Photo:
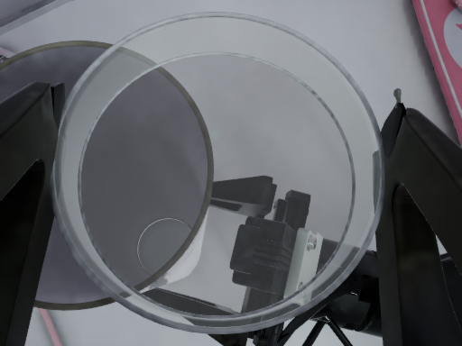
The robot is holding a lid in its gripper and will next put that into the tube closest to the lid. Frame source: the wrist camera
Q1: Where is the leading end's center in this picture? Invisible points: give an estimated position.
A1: [218, 175]
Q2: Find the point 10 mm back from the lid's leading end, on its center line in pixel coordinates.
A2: [220, 161]
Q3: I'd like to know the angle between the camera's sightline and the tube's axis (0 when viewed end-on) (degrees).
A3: 18°
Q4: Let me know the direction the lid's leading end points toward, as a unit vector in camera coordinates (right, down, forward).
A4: [-0.06, 0.28, 0.96]
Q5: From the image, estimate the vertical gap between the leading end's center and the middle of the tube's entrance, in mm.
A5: 8.1 mm
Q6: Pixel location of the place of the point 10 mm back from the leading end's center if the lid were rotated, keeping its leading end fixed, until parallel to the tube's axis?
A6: [220, 165]
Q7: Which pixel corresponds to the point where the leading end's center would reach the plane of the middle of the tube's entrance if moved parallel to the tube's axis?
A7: [217, 182]
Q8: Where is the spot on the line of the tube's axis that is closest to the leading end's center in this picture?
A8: [66, 159]
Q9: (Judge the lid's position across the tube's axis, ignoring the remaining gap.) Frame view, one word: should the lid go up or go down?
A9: up
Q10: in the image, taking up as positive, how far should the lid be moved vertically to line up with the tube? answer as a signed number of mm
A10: +3.1 mm
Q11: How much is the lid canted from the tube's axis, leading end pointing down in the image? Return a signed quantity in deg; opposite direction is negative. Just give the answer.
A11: +5
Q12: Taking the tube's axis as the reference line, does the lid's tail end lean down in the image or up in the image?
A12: up
